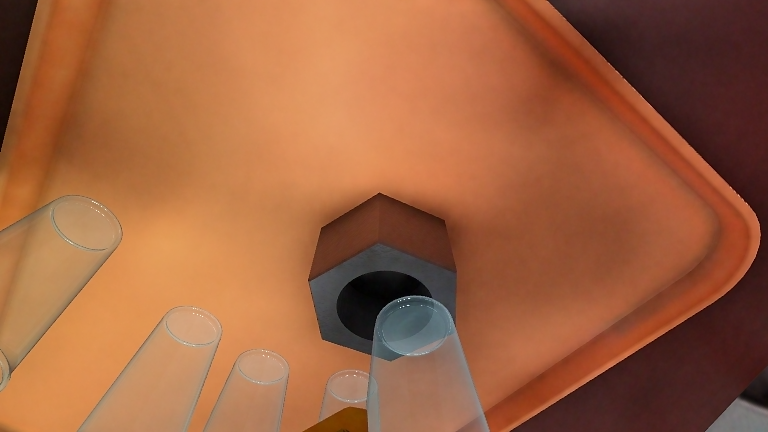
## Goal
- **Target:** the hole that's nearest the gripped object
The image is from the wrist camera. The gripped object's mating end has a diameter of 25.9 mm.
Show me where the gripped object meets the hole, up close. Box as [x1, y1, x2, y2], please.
[270, 172, 530, 432]
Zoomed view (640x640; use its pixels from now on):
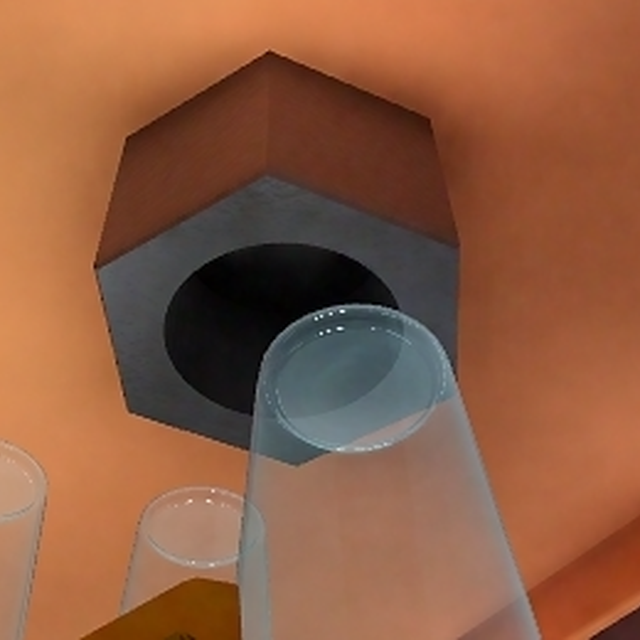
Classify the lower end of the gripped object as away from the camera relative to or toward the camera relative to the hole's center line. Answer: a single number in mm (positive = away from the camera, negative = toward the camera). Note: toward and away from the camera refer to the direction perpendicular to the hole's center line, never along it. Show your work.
Leading end at (354, 381), hole at (283, 336)
Gap along the axis ≈ 2.3 mm
Pushed straight in, it lands at (352, 367)
Its miss has a component of 33.2 px away from the camera
Scale that way ≈ 5.88 px/mm
Offset = 33.2 / 5.88 = 5.6 mm
Answer: 5.6
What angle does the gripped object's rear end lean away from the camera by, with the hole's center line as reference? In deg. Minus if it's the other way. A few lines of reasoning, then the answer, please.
If it were straight, the gripped object would be seen about 47° from end-on
It's seen about 42° from end-on
Its rear end leans 47 - 42 = 5° toward the camera, so its leading end points away from the camera
Answer: -5
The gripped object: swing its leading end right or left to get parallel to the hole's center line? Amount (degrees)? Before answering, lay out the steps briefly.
Leading end at (354, 381)
30 mm back along its center line: (377, 601)
If it were straight, that would be at (373, 619)
The difference has a component of 4.5 px right
At about 10.54 px/mm, that's 4.5 / 10.54 = 0.4 mm
Its rear end leans asin(0.4 / 30) = 1° that way, so its leading end points left
Answer: right, 1°
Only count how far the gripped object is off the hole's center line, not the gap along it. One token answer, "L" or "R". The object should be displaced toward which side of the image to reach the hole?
L
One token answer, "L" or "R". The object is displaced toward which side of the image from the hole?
R
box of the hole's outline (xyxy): [163, 243, 403, 418]
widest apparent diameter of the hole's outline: 240 px
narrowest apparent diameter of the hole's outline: 175 px
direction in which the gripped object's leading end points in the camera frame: [-0.01, -0.44, 0.90]
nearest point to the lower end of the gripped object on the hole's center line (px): (283, 350)
